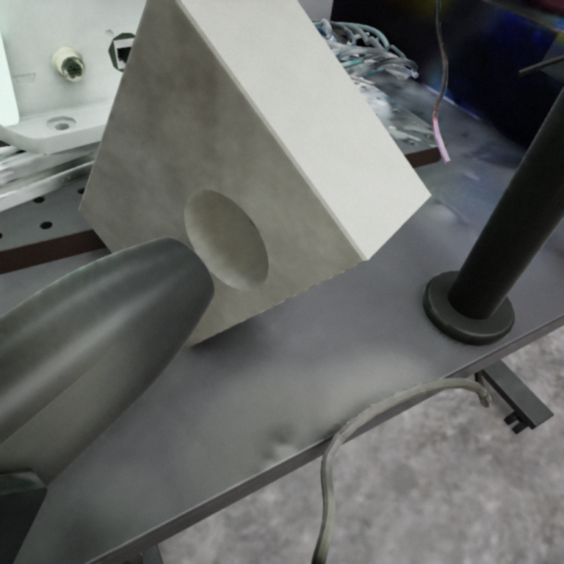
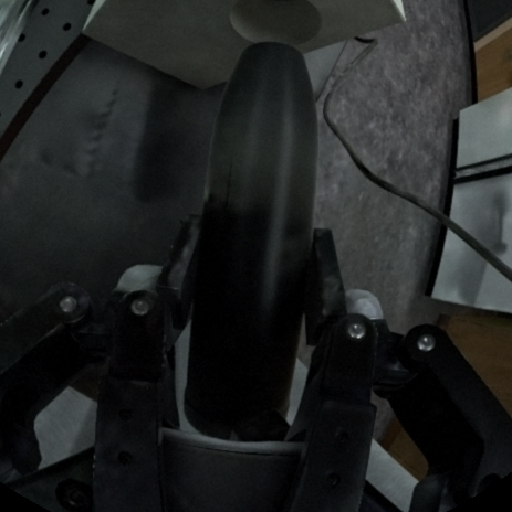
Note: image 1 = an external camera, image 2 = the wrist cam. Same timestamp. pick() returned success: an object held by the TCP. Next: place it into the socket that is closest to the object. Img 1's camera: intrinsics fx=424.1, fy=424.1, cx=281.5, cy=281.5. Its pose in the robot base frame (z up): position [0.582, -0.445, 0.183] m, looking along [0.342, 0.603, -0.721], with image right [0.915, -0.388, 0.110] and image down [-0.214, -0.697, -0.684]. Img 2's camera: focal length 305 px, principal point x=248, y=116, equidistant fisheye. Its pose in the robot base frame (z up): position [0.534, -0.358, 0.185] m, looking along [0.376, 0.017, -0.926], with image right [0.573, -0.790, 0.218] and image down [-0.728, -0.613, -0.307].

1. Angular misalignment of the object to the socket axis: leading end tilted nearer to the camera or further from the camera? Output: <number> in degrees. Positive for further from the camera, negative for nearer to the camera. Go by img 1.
-2

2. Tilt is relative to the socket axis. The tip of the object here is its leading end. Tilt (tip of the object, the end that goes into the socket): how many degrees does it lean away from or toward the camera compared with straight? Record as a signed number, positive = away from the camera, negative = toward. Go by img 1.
-2°

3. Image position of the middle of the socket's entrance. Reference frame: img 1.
x=224, y=243

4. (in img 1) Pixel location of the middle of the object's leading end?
x=188, y=268

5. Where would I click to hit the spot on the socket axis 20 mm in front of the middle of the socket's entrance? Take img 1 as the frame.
x=180, y=273

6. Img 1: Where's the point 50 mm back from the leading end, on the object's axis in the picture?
x=48, y=380

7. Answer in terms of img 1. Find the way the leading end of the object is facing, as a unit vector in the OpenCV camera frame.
[0.59, -0.59, 0.55]

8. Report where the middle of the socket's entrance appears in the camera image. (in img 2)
x=275, y=22

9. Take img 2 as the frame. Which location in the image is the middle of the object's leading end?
x=272, y=54

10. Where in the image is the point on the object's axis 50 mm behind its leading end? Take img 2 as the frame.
x=261, y=182

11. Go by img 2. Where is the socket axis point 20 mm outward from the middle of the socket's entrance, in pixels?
x=272, y=62

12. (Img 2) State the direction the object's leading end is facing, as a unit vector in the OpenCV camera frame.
[0.10, -0.96, 0.26]

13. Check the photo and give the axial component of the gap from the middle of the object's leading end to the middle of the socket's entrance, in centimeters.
1.66 cm

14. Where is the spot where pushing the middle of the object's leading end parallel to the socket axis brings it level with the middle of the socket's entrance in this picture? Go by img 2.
x=275, y=22

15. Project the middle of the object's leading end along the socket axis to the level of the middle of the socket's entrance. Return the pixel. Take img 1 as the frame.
x=223, y=243
